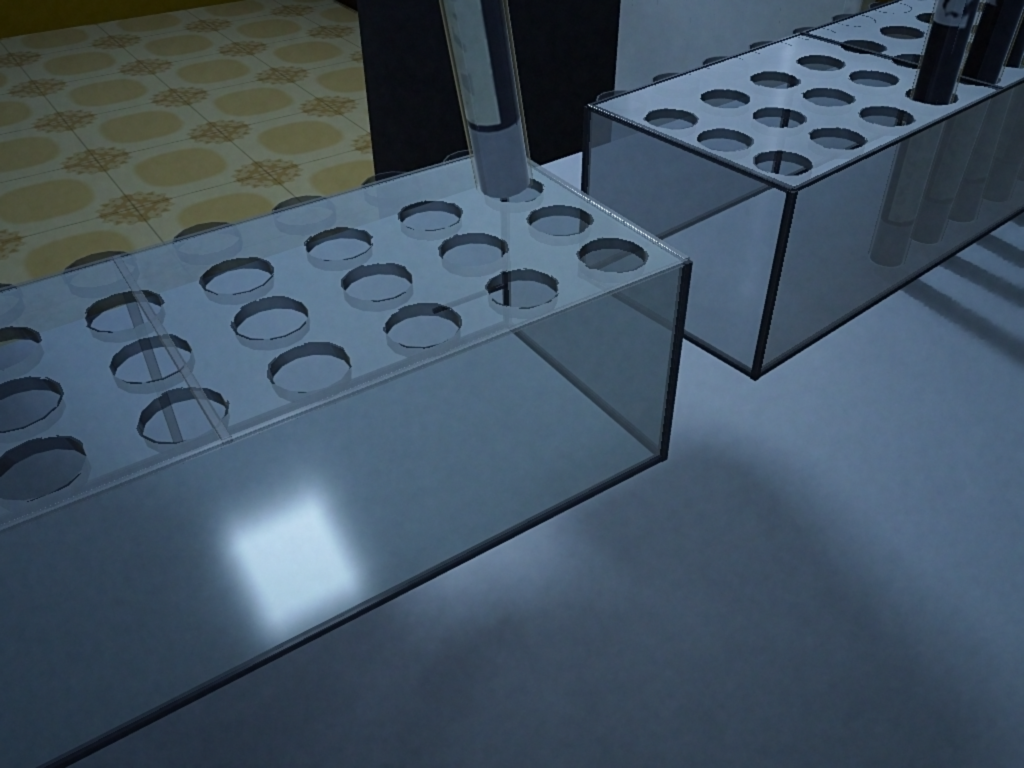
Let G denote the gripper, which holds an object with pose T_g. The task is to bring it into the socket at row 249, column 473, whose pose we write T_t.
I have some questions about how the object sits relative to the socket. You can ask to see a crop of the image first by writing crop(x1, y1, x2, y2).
crop(250, 0, 700, 450)
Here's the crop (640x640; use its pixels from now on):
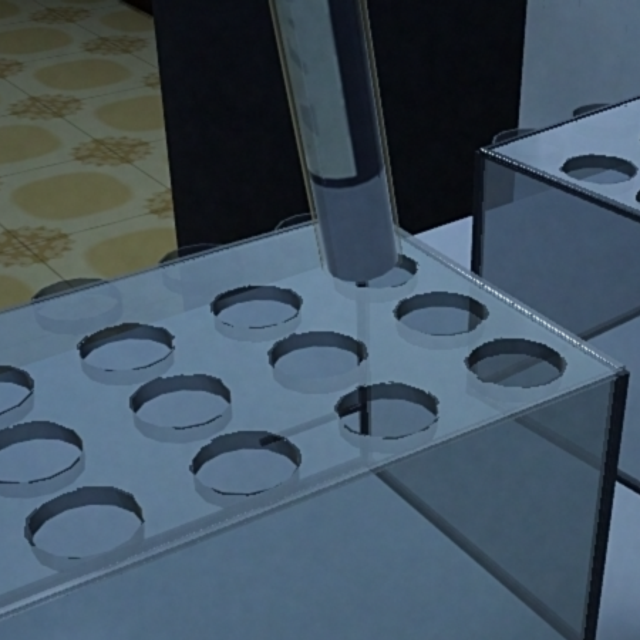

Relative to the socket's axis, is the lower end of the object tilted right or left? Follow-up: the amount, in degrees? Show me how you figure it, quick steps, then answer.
Lower end at [362, 261]
20 mm back along its center line: [334, 99]
If it were straight, that would be at [361, 87]
The difference has a component of 27.2 px left
At about 9.44 px/mm, that's 27.2 / 9.44 = 2.9 mm
Its top leans asin(2.9 / 20) = 8° that way, so its lower end points right
Answer: Right, 8°

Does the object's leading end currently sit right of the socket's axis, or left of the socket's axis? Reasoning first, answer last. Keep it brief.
Lower end at [362, 261], socket at [318, 354]
Gap along the axis ≈ 13.2 mm
Pushed straight in, it lands at [363, 361]
Its miss has a component of 45.2 px right
Scale that way ≈ 8.1 px/mm
Offset = 45.2 / 8.1 = 5.6 mm
Answer: Right

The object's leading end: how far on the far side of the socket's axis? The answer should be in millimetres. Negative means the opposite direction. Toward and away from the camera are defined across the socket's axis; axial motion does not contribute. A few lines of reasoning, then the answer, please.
Lower end at [362, 261], socket at [318, 354]
Gap along the axis ≈ 13.2 mm
Pushed straight in, it lands at [363, 361]
Its miss has a component of 7.4 px toward the camera
Scale that way ≈ 4.02 px/mm
Offset = 7.4 / 4.02 = 1.8 mm
Answer: -1.8

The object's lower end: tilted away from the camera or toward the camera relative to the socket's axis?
Away
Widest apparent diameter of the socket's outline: 93 px
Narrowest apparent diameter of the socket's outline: 47 px
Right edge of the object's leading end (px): [403, 256]
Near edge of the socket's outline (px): [317, 379]
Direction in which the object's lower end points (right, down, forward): [0.14, 0.70, 0.70]
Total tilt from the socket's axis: 11°
